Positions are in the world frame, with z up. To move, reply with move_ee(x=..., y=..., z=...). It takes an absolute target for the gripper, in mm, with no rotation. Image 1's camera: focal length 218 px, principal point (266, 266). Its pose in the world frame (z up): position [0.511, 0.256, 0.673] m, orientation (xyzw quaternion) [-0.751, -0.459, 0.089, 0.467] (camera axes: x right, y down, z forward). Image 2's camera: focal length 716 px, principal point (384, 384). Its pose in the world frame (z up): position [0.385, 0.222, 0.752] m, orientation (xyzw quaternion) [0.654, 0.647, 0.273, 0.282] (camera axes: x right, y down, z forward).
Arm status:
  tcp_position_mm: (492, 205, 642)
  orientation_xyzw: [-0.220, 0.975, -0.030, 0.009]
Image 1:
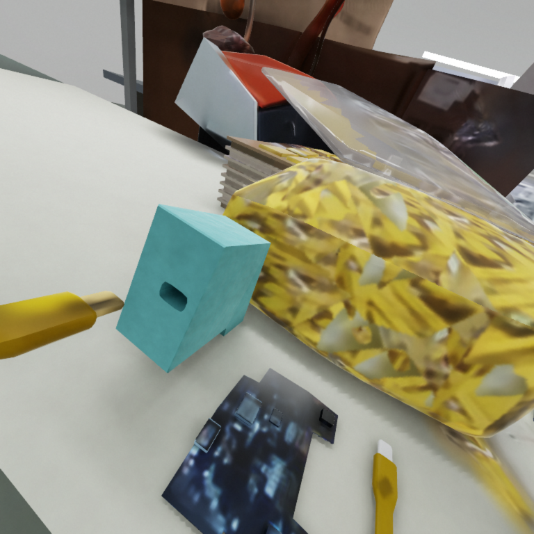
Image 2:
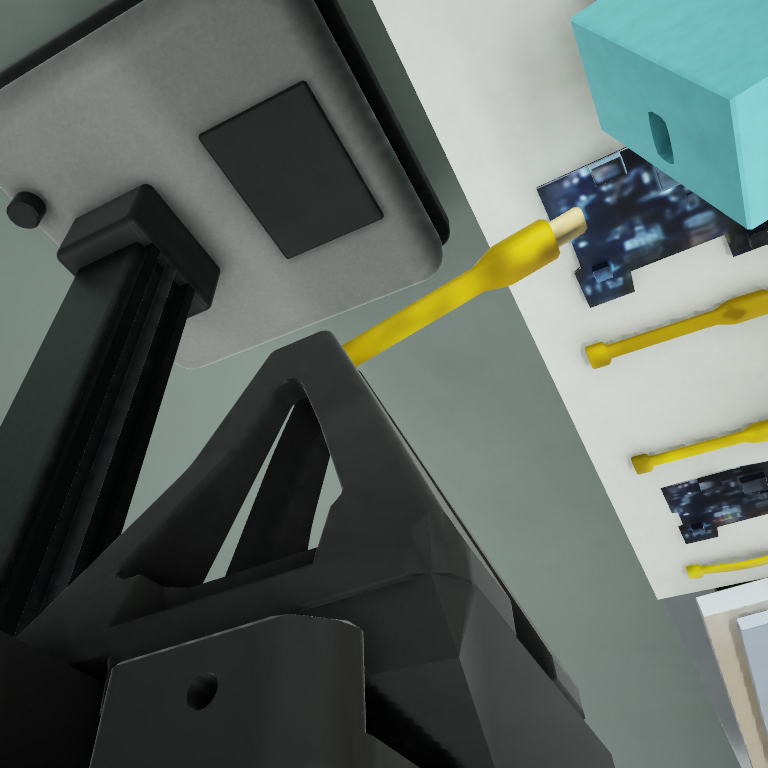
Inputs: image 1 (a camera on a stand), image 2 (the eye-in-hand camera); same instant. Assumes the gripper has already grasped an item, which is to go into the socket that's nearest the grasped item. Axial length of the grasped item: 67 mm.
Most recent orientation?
[-0.220, 0.975, -0.030, 0.009]
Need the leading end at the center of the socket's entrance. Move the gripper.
move_ee(x=482, y=222, z=628)
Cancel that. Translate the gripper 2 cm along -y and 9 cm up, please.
move_ee(x=492, y=185, z=732)
